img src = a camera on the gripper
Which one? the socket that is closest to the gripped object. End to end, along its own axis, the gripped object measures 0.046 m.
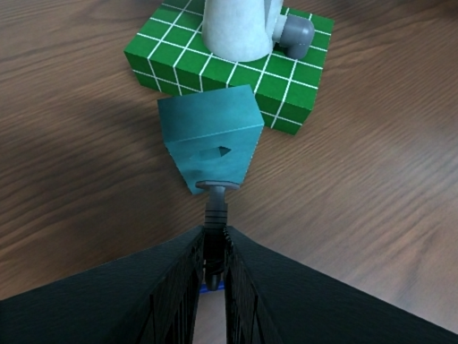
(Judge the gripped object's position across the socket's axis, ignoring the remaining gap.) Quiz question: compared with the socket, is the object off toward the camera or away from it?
Toward it
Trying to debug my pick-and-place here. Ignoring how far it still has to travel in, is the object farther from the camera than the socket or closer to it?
Closer
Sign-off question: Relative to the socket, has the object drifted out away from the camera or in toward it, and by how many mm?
In toward the camera, 8.1 mm
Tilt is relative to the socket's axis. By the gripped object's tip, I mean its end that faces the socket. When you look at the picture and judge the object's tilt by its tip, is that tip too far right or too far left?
The tip is too far right.
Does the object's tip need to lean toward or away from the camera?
It needs to lean away from the camera.
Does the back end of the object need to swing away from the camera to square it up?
No
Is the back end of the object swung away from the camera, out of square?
Yes
